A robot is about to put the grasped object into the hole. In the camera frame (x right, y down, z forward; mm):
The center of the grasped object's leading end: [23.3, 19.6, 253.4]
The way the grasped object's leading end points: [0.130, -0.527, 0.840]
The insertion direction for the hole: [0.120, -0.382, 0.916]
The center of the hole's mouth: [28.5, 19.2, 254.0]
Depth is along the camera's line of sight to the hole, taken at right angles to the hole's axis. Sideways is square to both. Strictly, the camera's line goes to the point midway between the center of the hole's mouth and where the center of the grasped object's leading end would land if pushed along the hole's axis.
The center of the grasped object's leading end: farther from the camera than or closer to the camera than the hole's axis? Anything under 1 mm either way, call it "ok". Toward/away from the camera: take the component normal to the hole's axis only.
ok
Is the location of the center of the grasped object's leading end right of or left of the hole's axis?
Left
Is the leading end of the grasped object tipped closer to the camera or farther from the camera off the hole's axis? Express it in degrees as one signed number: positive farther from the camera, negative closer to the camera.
-9
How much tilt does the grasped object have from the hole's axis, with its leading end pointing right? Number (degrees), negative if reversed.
1
